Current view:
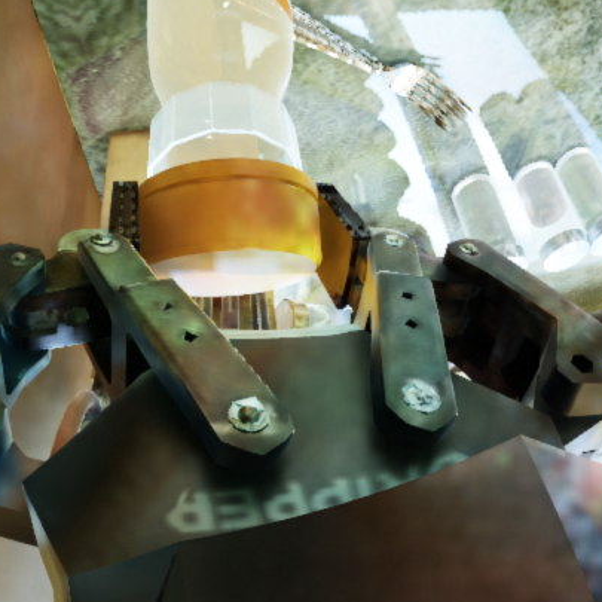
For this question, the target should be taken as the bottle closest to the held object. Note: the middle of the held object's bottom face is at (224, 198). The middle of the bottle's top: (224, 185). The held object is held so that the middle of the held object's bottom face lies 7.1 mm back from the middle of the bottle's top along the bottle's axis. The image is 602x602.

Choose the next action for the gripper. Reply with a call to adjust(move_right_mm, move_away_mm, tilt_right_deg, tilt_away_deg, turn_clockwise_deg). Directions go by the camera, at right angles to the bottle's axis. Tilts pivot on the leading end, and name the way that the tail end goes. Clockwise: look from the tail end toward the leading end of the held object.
adjust(0.1, 2.5, 0, -16, 0)
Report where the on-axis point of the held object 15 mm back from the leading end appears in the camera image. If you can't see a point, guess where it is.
(226, 246)
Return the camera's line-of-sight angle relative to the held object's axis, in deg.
67
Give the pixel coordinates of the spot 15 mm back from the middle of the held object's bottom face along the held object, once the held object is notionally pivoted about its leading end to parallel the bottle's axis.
(226, 240)
